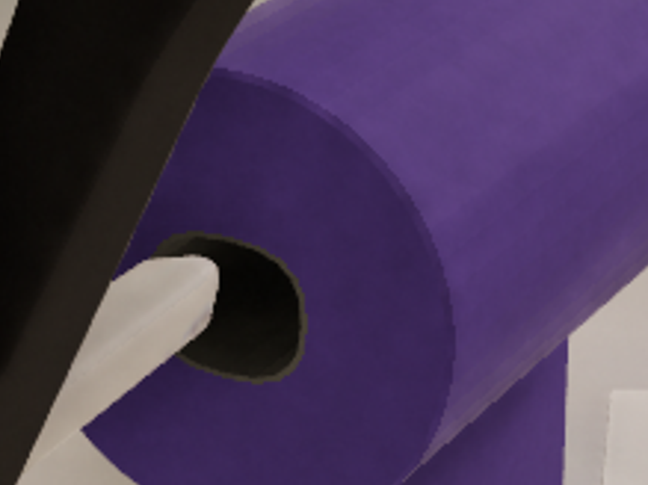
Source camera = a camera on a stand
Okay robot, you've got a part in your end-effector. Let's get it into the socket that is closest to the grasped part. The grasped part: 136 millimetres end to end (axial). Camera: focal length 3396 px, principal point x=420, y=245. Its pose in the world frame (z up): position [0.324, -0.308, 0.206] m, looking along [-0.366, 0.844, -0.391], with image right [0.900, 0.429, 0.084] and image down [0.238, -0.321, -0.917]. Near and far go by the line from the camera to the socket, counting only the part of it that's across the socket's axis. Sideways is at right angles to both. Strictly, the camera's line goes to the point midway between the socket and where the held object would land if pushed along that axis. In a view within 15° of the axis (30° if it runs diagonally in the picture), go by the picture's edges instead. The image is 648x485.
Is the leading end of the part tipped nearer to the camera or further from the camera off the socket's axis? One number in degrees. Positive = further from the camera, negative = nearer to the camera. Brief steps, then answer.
If it were straight, the part would be seen about 36° from end-on
It's seen about 37° from end-on
Its tail end leans 37 - 36 = 1° further from the camera, so its leading end points nearer to the camera
=> -1

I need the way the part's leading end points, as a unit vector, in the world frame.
[0.00, 1.00, 0.03]

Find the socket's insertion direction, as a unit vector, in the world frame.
[0.00, 1.00, 0.00]

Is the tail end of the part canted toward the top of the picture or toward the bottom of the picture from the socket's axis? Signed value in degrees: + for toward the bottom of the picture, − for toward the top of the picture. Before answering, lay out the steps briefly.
Leading end at x=201, y=274
10 mm back along its center line: x=121, y=333
If it were straight, that would be at x=121, y=329
The difference has a component of 3.4 px toward the bottom of the picture
At about 16.64 px/mm, that's 3.4 / 16.64 = 0.2 mm
Its tail end leans asin(0.2 / 10) = 1° that way, so its leading end points toward the top of the picture
=> 1

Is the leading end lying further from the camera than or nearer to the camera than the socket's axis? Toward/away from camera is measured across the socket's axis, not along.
Nearer

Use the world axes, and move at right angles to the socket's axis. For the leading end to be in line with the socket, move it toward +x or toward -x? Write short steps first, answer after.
Move toward the bottom of the picture ≈ 2.6 mm, along [0.70, 0.00, -0.71]
Move further from the camera ≈ 6.9 mm, along [-0.71, 0.00, -0.70]
x: 2.6 × 0.7 + 6.9 × -0.71 = -3.1 mm
=> -x

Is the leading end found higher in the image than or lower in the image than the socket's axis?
Higher

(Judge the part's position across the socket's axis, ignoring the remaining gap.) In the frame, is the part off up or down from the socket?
up

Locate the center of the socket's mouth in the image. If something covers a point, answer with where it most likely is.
x=226, y=307

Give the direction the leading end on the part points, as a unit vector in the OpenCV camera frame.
[0.43, -0.35, 0.83]

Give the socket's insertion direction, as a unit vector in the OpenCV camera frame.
[0.43, -0.32, 0.84]

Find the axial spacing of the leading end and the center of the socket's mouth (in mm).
9.7 mm

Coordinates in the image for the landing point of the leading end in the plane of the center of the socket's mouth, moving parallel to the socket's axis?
x=273, y=225
